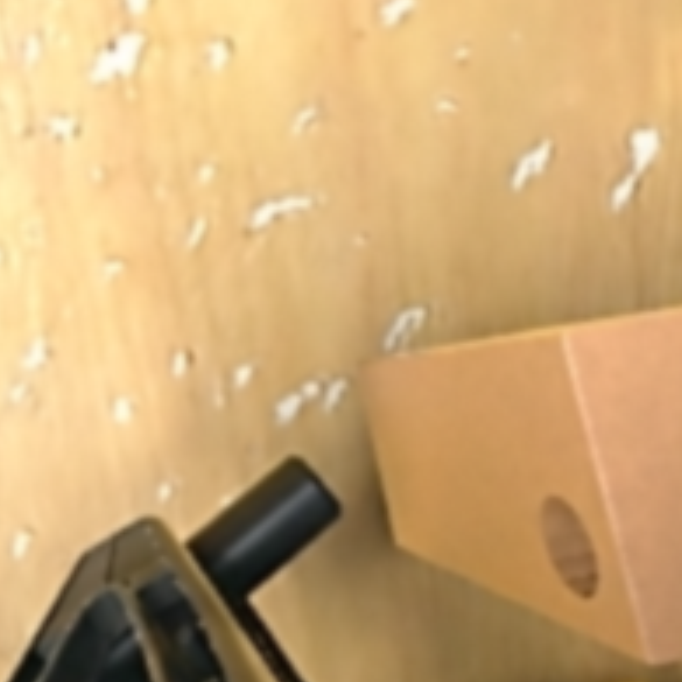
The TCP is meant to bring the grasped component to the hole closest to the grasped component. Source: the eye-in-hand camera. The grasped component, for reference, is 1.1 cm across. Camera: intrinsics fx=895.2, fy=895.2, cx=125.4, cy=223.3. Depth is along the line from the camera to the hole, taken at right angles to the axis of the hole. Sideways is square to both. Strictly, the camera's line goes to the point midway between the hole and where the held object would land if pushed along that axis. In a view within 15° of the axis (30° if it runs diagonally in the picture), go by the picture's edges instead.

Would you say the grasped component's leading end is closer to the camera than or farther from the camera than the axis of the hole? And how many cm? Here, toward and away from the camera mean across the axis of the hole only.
farther, 0.5 cm
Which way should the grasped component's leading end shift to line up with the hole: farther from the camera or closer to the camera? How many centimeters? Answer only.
closer, 0.5 cm
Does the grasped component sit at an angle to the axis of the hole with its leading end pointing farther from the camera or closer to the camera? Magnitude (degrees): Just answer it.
closer, 14°
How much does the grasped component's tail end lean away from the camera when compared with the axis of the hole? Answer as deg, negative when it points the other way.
14
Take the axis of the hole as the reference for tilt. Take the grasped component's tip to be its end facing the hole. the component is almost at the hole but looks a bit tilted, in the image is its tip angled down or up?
its tip is angled up.
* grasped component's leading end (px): (320, 479)
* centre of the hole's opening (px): (568, 545)
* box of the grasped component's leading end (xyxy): [294, 448, 347, 511]
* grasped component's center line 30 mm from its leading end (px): (153, 620)
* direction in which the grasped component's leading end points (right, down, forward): [0.77, -0.64, 0.03]
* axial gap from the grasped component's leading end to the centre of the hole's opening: 2.8 cm
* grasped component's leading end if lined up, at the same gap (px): (356, 588)
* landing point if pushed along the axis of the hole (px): (516, 442)
